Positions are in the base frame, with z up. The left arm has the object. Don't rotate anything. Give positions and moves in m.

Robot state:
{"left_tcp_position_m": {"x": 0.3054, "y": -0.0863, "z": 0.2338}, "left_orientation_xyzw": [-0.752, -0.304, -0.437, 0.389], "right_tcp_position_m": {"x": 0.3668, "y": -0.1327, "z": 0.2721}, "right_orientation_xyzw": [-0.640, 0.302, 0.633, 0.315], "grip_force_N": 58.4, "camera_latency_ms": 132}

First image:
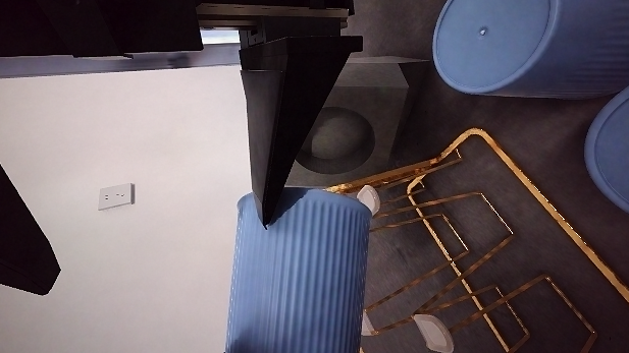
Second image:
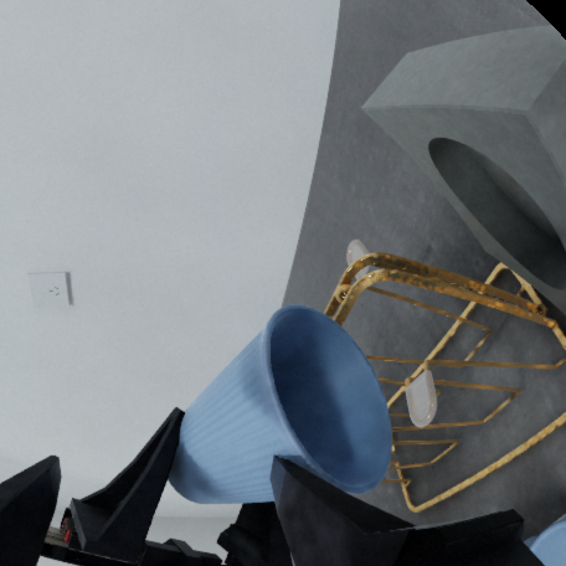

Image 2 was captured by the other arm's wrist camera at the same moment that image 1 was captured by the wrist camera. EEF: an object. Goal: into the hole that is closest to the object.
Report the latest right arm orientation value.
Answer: [-0.640, 0.302, 0.633, 0.315]
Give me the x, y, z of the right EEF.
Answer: {"x": 0.3668, "y": -0.1327, "z": 0.2721}
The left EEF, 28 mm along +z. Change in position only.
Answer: {"x": 0.0000, "y": 0.0000, "z": 0.0280}
